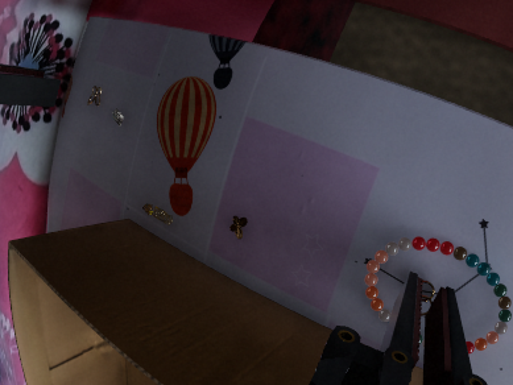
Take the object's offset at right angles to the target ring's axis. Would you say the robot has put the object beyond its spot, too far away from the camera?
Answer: Yes
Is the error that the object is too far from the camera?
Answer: Yes
